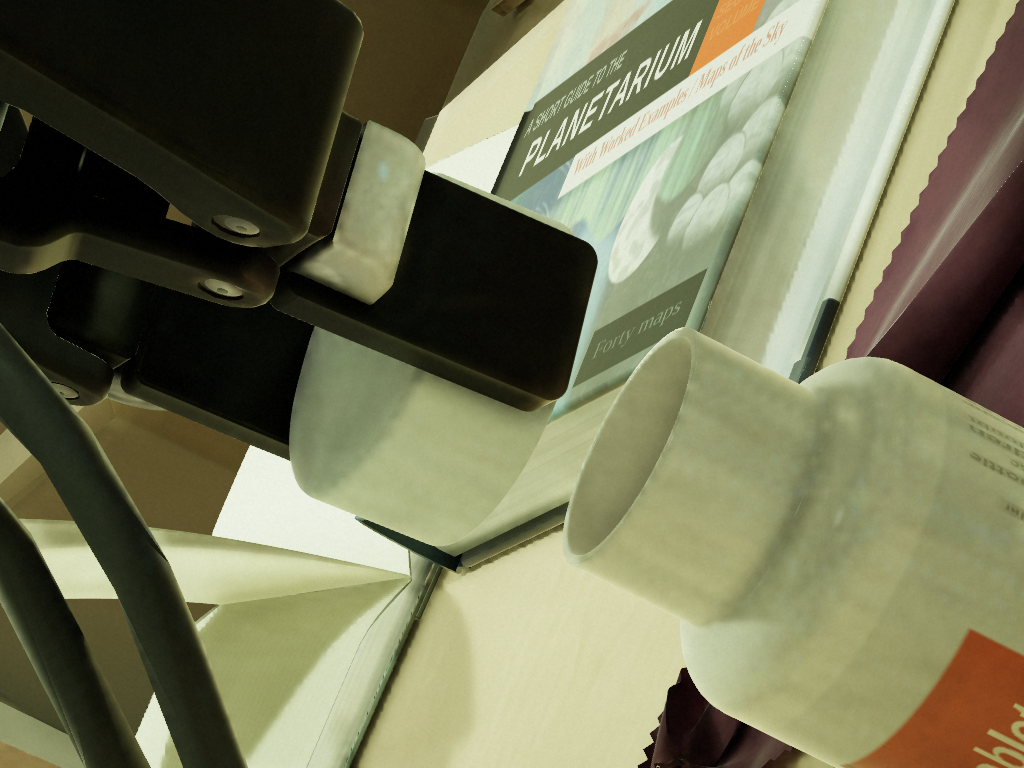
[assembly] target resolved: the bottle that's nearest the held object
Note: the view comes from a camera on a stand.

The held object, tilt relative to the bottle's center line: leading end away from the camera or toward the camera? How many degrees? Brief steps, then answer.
If it were straight, the held object would be seen about 77° from end-on
It's seen about 69° from end-on
Its rear end leans 77 - 69 = 8° toward the camera, so its leading end points away from the camera
Final answer: 8° away
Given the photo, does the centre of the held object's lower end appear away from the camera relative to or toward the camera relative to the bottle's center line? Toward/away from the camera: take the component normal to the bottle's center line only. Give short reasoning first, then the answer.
Leading end at (495, 383), bottle at (627, 444)
Gap along the axis ≈ 18.7 mm
Pushed straight on, it lands at (621, 447)
Its miss has a component of 4.2 px away from the camera
Scale that way ≈ 2.06 px/mm
Offset = 4.2 / 2.06 = 2.0 mm
Final answer: Away
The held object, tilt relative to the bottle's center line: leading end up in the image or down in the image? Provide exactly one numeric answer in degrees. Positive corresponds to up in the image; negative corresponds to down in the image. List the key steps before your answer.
Leading end at (495, 383)
10 mm back along its center line: (426, 355)
If it were straight, that would be at (426, 348)
The difference has a component of 6.0 px down in the image
At about 7.89 px/mm, that's 6.0 / 7.89 = 0.8 mm
Its rear end leans asin(0.8 / 10) = 5° that way, so its leading end points up in the image
Final answer: +5
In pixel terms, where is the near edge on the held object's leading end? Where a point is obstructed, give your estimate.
(554, 411)
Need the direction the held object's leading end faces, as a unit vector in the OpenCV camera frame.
[0.86, 0.35, 0.36]
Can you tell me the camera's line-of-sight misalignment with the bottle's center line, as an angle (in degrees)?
75
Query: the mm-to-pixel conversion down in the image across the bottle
7.8
